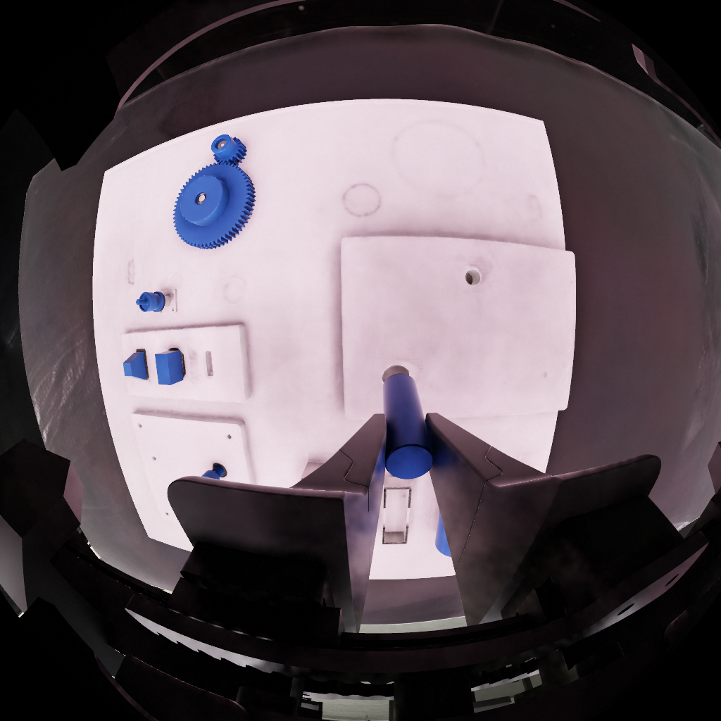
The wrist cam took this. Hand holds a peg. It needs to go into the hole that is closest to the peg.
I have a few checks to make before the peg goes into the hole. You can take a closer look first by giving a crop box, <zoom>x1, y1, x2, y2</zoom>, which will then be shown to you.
<zoom>310, 320, 480, 490</zoom>
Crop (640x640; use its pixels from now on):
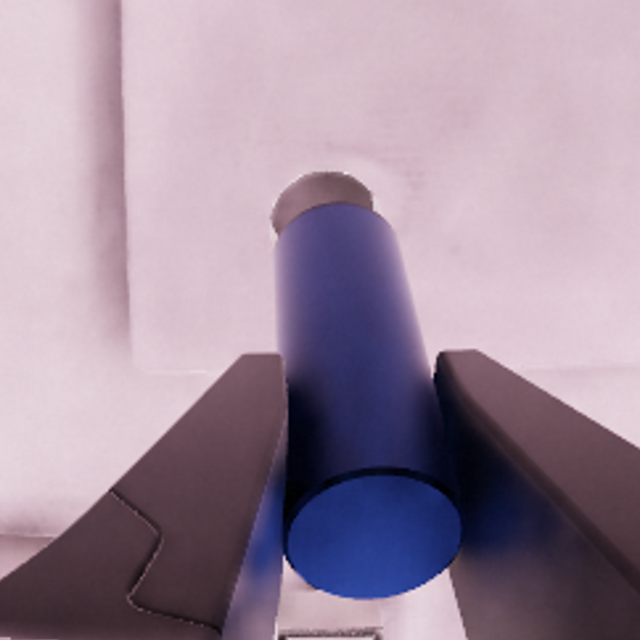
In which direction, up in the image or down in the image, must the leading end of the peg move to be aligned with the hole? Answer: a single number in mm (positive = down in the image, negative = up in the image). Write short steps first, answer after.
Leading end at x=336, y=257, hole at x=326, y=226
Gap along the axis ≈ 31.8 mm
Pushed straight in, it lands at x=321, y=202
Its miss has a component of 23.6 px up in the image
Scale that way ≈ 6.42 px/mm
Offset = 23.6 / 6.42 = 3.7 mm
So: +3.7
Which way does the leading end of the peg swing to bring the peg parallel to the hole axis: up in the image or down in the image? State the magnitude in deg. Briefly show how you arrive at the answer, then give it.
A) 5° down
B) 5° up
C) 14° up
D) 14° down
Leading end at x=336, y=257
50 mm back along its center line: x=374, y=539
If it were straight, that would be at x=381, y=420
The difference has a component of 127.6 px down in the image
At about 10.66 px/mm, that's 127.6 / 10.66 = 12.0 mm
Its rear end leans asin(12.0 / 50) = 14° that way, so its leading end points up in the image
So: D
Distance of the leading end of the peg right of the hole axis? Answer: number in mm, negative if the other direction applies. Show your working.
Leading end at x=336, y=257, hole at x=326, y=226
Gap along the axis ≈ 31.8 mm
Pushed straight in, it lands at x=321, y=202
Its miss has a component of 5.7 px left
Scale that way ≈ 6.56 px/mm
Offset = 5.7 / 6.56 = 0.9 mm
So: -0.9
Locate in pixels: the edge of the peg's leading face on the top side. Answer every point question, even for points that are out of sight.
x=339, y=199
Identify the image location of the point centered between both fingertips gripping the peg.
x=342, y=400
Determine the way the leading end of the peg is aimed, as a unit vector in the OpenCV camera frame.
[0.05, -0.40, 0.91]
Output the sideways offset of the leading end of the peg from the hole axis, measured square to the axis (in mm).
3.8
